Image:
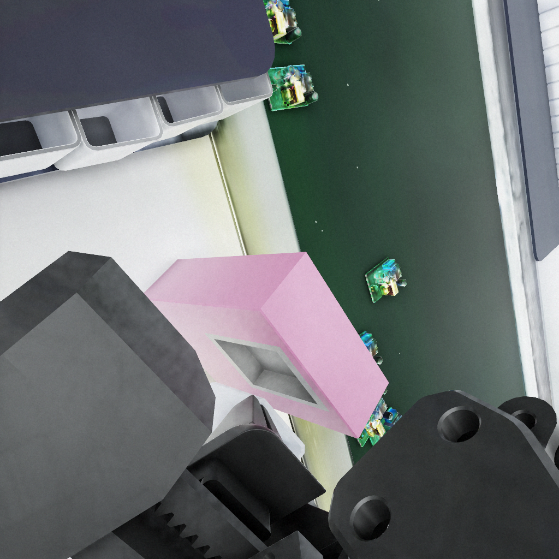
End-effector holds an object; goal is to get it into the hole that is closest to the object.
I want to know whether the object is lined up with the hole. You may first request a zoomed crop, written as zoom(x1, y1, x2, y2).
zoom(180, 280, 400, 500)
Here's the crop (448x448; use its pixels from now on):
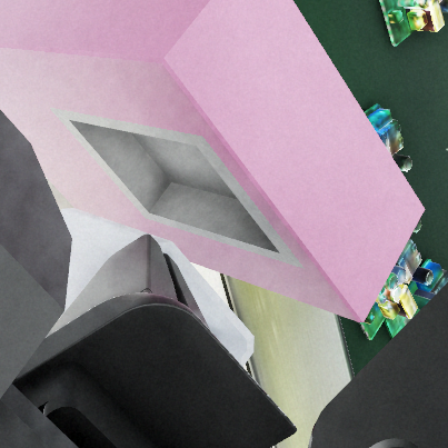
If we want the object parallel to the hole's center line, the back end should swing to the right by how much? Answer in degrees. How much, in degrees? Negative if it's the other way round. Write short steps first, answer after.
Leading end at [158, 267]
10 mm back along its center line: [130, 301]
If it were straight, that would be at [133, 303]
The difference has a component of 3.0 px to the left
At about 4.33 px/mm, that's 3.0 / 4.33 = 0.7 mm
Its back end leans asin(0.7 / 10) = 4° that way, so its leading end points to the right
=> 4
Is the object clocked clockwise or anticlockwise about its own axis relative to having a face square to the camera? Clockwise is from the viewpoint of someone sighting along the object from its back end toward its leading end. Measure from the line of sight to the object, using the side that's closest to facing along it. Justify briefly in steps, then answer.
Across its leading end, its midline runs from [114, 218] to [199, 313]
Square to the camera, that would run from [103, 219] to [213, 316]
So it's rolled about 31° clockwise
=> Clockwise
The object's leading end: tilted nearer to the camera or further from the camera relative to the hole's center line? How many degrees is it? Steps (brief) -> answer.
Leading end at [158, 267]
10 mm back along its center line: [130, 301]
If it were straight, that would be at [133, 303]
The difference has a component of 0.2 px further from the camera
At about 0.85 px/mm, that's 0.2 / 0.85 = 0.2 mm
Its back end leans asin(0.2 / 10) = 1° that way, so its leading end points nearer to the camera
=> 1° nearer
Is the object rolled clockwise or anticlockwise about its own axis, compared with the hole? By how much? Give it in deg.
7° anticlockwise
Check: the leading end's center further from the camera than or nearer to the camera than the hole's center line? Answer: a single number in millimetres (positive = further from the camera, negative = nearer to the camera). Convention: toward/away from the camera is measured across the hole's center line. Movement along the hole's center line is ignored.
10.6
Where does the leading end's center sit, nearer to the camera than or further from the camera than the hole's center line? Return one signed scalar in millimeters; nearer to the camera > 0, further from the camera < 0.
-10.6
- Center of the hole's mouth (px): [169, 183]
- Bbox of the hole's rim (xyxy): [68, 119, 280, 253]
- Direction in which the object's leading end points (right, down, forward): [0.61, -0.65, 0.45]
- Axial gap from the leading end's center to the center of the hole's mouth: 14.8 mm
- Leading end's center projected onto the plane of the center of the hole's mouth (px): [192, 217]
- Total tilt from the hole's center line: 4°
